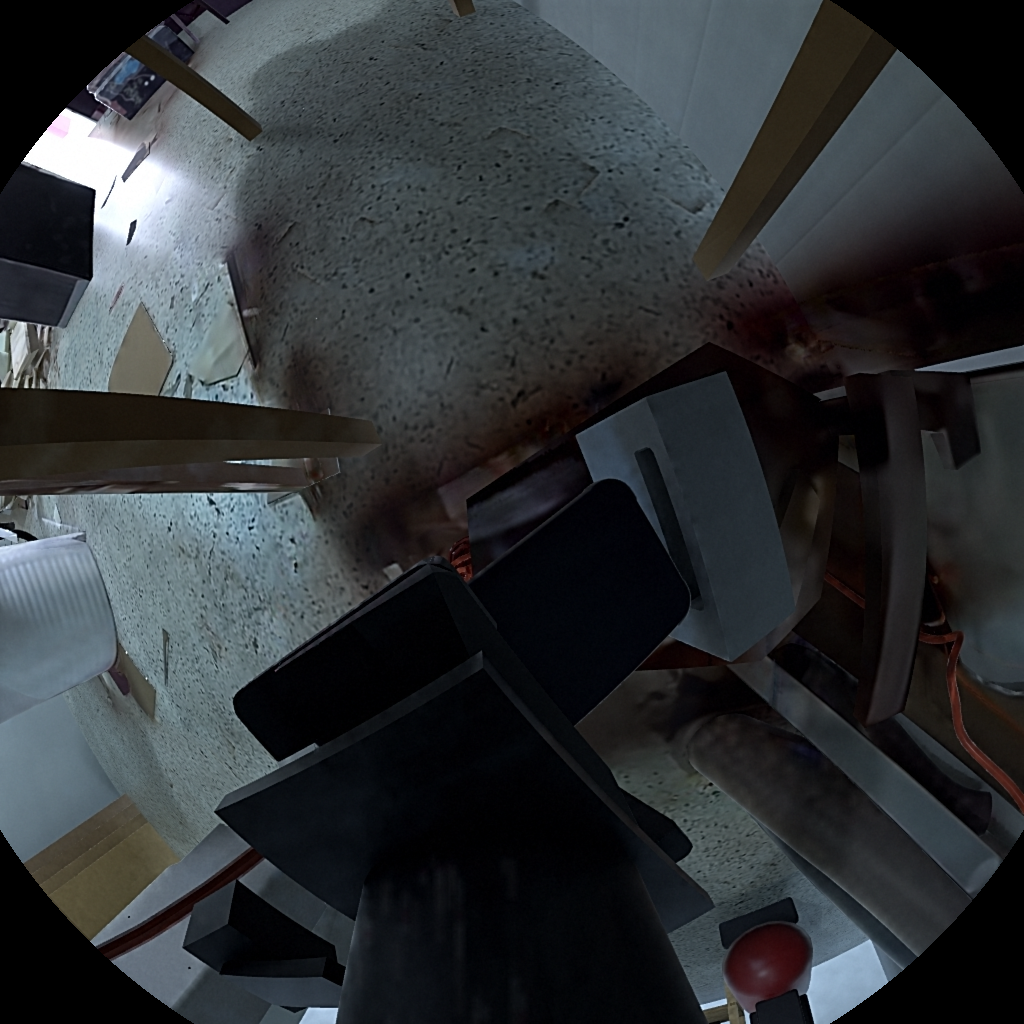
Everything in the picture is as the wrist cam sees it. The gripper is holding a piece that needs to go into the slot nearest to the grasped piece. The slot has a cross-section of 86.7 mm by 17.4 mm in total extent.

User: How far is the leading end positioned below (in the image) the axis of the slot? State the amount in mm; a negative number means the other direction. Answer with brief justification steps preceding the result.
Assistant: Leading end at (656, 540), slot at (671, 532)
Gap along the axis ≈ 9.5 mm
Pushed straight in, it lands at (671, 532)
Its miss has a component of 0.0 px down in the image
Scale that way ≈ 2.03 px/mm
Offset = 0.0 / 2.03 = 0.0 mm
Answer: 0.0

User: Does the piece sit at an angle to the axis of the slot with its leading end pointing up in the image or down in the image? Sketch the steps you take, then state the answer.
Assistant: Leading end at (656, 540)
50 mm back along its center line: (583, 607)
If it were straight, that would be at (567, 585)
The difference has a component of 27.2 px down in the image
At about 2.26 px/mm, that's 27.2 / 2.26 = 12.0 mm
Its back end leans asin(12.0 / 50) = 14° that way, so its leading end points up in the image
Answer: Up

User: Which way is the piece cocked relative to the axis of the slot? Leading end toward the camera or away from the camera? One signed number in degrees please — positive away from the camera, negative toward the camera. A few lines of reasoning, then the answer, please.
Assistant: If it were straight, the piece would be seen about 61° from end-on
It's seen about 59° from end-on
Its back end leans 61 - 59 = 2° toward the camera, so its leading end points away from the camera
Answer: +2
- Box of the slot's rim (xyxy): [633, 445, 705, 612]
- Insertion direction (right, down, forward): [0.90, -0.38, 0.21]
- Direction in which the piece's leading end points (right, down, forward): [0.77, -0.56, 0.30]
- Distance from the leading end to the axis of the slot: 0.3 mm
